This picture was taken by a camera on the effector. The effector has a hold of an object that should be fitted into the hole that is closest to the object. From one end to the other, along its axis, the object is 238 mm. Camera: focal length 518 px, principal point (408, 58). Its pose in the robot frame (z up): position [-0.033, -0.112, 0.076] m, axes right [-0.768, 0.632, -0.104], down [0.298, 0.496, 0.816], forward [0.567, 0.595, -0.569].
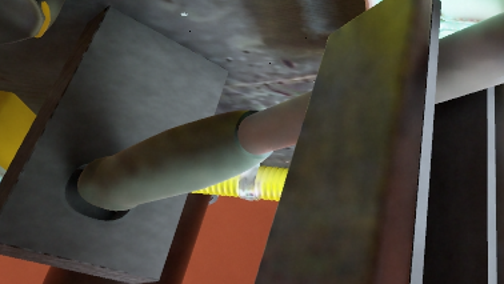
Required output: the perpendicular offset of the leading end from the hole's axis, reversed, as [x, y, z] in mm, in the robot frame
[0.0, 1.0, 1.1]
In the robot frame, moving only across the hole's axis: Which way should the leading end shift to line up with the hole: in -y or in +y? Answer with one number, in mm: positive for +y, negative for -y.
1.0
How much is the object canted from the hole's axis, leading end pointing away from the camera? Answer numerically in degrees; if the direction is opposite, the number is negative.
7
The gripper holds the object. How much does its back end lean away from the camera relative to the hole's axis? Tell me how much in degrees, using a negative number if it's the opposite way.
-7
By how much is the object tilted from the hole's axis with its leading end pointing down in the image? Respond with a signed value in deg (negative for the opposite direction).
-1
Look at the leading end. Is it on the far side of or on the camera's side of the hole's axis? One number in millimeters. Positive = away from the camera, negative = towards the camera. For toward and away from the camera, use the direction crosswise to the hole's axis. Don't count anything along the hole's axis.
0.0
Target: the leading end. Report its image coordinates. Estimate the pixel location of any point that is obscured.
(110, 185)
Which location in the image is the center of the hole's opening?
(102, 191)
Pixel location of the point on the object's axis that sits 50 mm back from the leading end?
(154, 170)
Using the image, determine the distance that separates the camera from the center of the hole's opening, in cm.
26.7 cm
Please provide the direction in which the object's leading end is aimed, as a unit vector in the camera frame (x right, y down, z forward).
[-0.70, 0.27, 0.66]
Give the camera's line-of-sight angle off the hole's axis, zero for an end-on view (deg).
23 degrees
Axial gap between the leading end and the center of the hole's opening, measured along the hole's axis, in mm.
8.9 mm
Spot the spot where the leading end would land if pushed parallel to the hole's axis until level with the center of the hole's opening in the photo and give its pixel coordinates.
(101, 188)
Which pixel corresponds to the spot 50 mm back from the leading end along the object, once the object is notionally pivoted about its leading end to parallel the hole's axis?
(170, 163)
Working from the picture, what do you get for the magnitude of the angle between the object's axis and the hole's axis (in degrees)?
7 degrees
